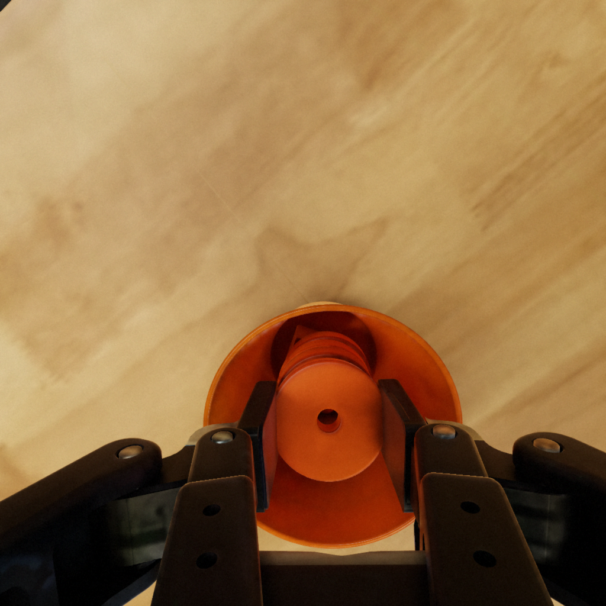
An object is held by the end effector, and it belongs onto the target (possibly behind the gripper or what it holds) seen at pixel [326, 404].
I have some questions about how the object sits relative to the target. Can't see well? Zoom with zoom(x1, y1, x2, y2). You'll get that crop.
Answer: zoom(250, 300, 430, 480)
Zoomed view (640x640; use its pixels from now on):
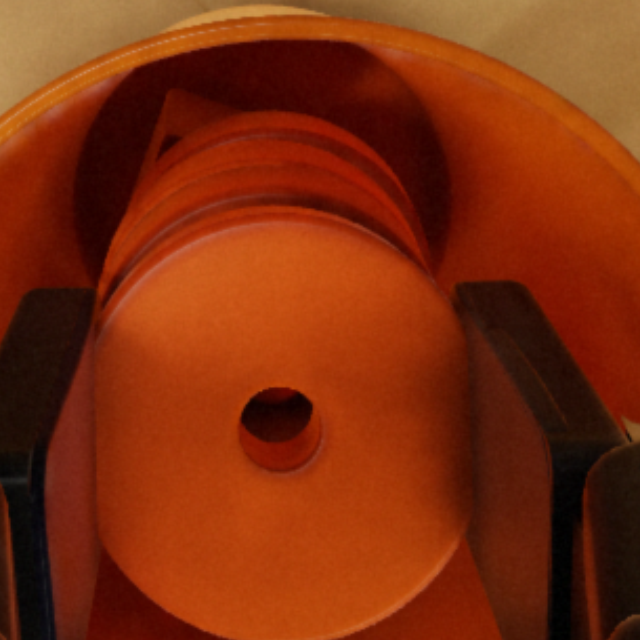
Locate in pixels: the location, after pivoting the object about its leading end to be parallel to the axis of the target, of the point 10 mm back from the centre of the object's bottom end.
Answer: (279, 452)
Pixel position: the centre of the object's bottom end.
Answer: (275, 403)
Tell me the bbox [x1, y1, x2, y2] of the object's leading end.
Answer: [81, 205, 470, 605]
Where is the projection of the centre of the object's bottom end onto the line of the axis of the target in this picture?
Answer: (274, 402)
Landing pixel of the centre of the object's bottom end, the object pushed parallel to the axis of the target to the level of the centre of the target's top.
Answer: (271, 371)
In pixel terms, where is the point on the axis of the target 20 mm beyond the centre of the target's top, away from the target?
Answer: (280, 465)
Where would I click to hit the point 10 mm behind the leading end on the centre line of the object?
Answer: (277, 428)
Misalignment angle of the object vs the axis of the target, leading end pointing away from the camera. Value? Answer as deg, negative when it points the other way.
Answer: +12
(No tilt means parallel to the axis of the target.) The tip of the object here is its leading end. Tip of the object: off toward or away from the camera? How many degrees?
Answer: Away, 12°
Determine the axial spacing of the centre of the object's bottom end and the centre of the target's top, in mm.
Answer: 7.4 mm
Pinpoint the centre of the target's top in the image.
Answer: (271, 370)
